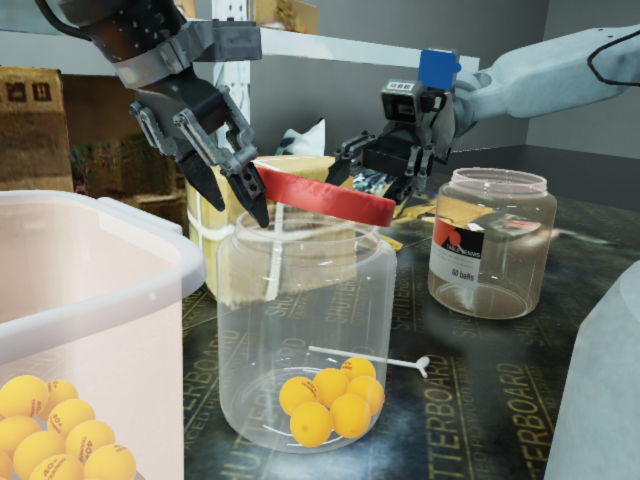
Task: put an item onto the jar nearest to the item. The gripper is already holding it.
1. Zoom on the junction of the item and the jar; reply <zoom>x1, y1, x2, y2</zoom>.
<zoom>130, 80, 440, 390</zoom>
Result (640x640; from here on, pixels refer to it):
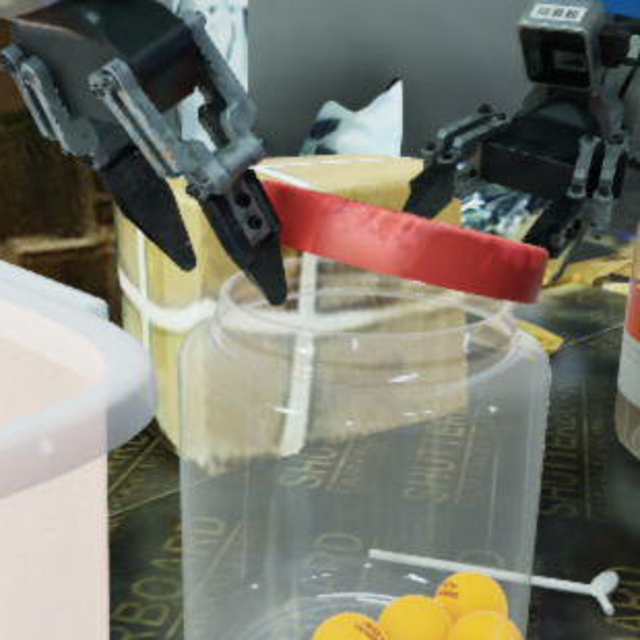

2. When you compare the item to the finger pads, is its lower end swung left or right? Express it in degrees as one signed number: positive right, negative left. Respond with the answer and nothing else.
2

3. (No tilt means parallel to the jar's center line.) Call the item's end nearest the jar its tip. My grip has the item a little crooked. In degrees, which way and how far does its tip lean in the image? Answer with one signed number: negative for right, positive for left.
12°

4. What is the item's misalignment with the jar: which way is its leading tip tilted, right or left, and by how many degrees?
Left, 12 degrees

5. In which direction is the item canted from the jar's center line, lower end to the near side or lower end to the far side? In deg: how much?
near side, 11°

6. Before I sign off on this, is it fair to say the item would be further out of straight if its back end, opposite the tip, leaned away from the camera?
Yes

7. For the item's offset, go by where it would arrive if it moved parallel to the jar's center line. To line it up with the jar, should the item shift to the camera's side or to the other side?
the other side

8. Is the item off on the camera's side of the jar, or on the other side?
the camera's side
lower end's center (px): (392, 265)
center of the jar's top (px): (367, 290)
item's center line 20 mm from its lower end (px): (404, 220)
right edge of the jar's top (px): (513, 296)
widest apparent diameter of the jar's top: 294 px
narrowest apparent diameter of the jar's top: 81 px
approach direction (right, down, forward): [-0.04, 0.95, 0.31]
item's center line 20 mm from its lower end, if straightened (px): (394, 219)
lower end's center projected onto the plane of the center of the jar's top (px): (390, 311)
